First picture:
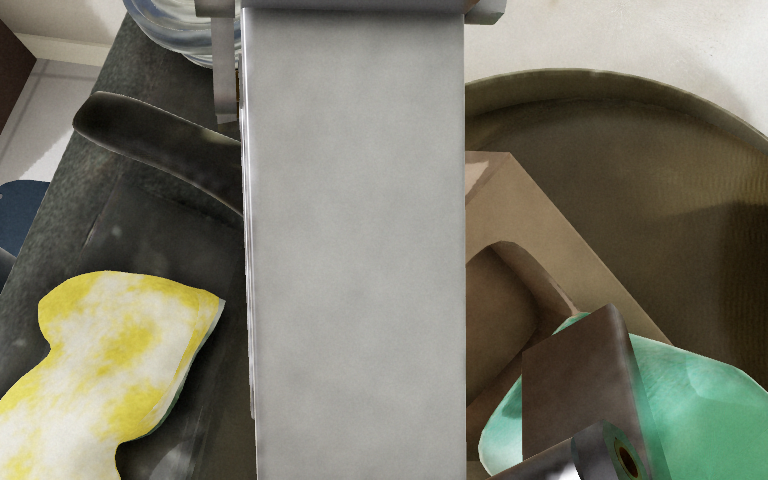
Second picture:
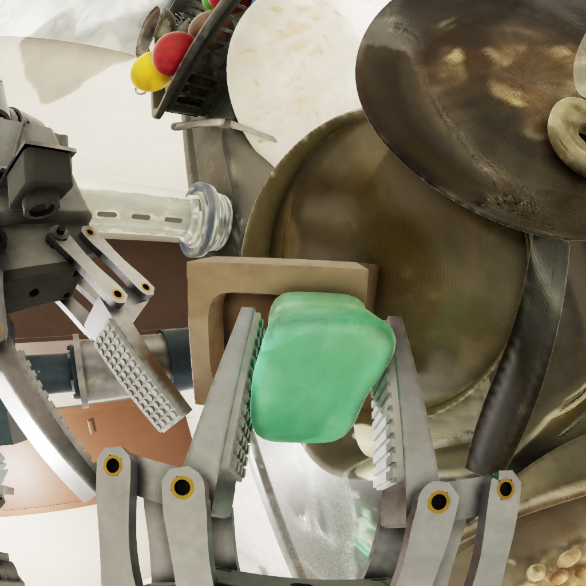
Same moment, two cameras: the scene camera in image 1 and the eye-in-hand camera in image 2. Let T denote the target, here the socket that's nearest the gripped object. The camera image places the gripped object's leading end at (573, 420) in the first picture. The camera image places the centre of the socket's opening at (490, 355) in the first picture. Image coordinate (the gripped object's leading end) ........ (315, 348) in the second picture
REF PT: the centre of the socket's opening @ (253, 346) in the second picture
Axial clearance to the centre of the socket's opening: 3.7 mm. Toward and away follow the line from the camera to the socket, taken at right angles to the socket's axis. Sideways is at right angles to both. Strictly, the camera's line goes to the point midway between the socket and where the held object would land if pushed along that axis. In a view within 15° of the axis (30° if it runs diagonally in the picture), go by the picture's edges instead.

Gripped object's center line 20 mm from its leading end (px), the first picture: (632, 447)
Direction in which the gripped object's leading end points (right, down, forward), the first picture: [-0.40, -0.06, 0.92]
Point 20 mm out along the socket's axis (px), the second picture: (242, 365)
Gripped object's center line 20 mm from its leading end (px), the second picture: (316, 363)
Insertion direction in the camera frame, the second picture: [0.07, -0.18, 0.98]
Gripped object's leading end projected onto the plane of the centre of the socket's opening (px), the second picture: (315, 345)
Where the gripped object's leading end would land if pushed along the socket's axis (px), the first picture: (564, 415)
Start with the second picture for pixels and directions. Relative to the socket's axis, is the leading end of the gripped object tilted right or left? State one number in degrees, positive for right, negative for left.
1
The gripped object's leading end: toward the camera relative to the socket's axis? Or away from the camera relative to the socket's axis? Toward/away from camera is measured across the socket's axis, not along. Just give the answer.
Toward
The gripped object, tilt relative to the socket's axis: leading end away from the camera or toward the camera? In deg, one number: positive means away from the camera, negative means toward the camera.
5
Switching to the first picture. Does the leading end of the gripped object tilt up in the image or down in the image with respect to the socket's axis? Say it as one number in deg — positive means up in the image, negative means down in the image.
-5
